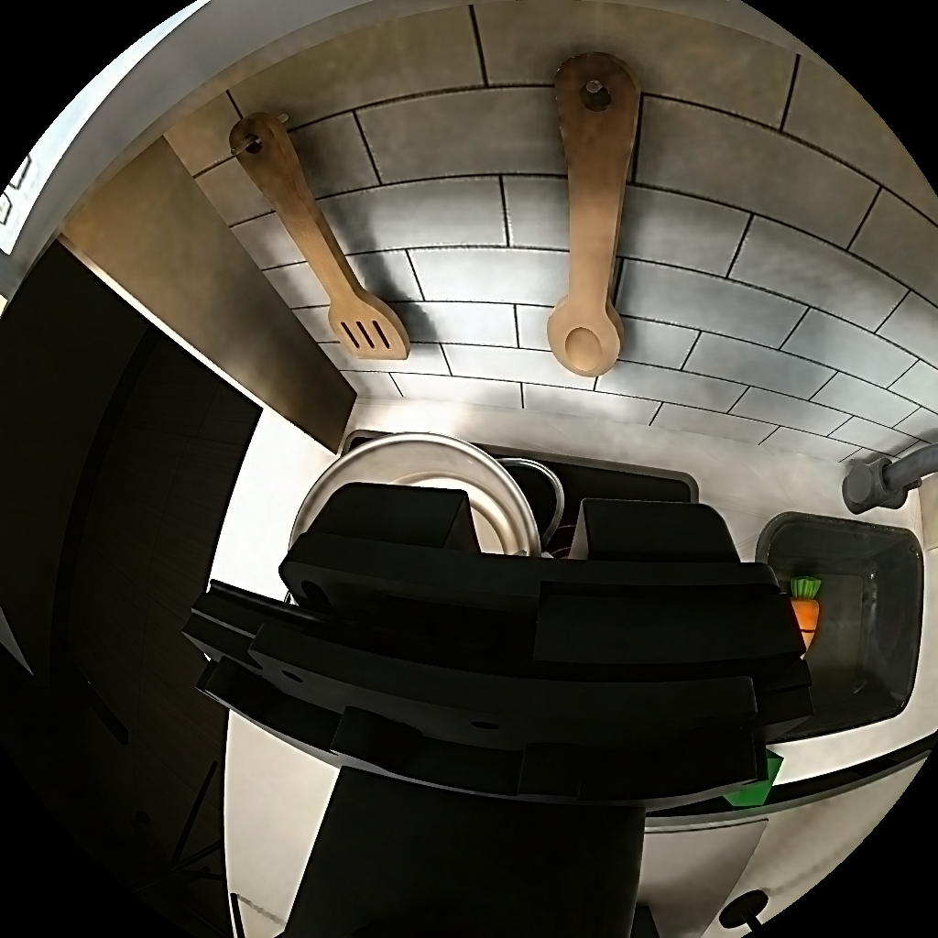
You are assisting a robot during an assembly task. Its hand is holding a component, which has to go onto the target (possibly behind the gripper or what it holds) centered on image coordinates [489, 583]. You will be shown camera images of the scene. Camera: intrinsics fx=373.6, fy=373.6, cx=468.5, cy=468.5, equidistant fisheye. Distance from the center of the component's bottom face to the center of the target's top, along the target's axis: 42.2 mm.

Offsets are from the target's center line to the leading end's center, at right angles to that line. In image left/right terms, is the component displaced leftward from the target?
Yes
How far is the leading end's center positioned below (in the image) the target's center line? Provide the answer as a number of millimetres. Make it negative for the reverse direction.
-6.6
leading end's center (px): (431, 568)
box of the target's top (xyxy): [295, 435, 691, 738]
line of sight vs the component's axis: 16 degrees
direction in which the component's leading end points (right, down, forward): [0.17, 0.33, 0.93]
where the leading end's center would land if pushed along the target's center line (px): (447, 573)
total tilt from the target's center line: 1 degree
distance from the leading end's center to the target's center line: 29.0 mm
